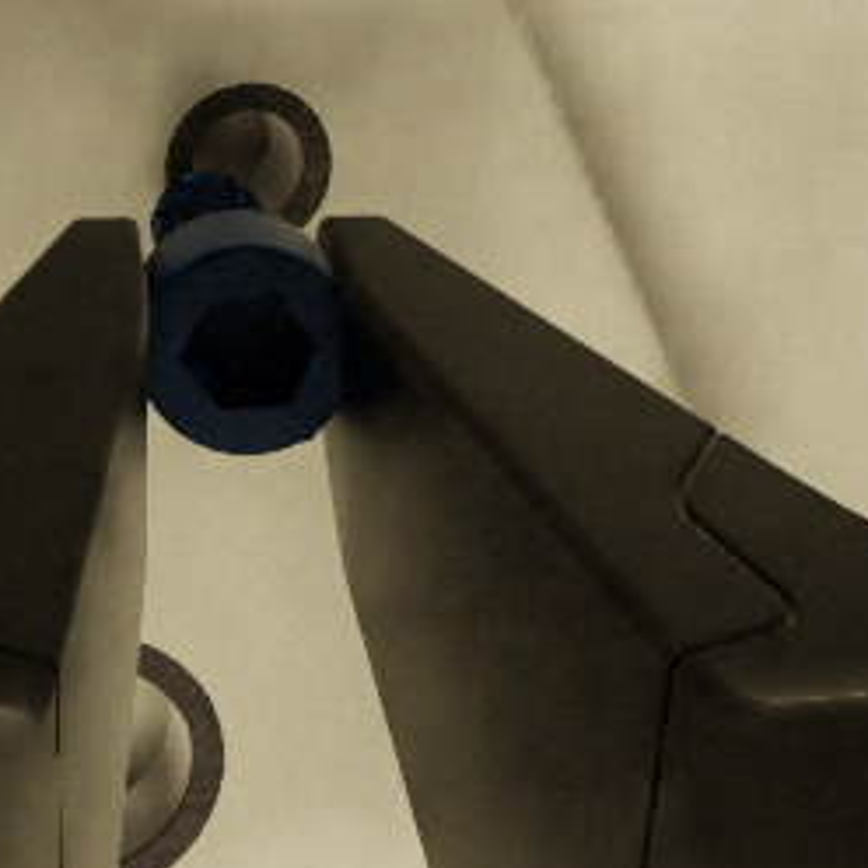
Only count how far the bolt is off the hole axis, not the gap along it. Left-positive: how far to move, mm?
-4 mm

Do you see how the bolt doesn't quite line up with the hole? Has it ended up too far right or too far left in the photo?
It's ended up too far left.

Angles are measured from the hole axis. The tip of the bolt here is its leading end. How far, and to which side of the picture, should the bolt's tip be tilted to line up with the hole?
9° to the left

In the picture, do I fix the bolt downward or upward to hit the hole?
Fix it upward in the picture.

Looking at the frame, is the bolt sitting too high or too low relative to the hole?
Too low

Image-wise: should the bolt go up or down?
Up
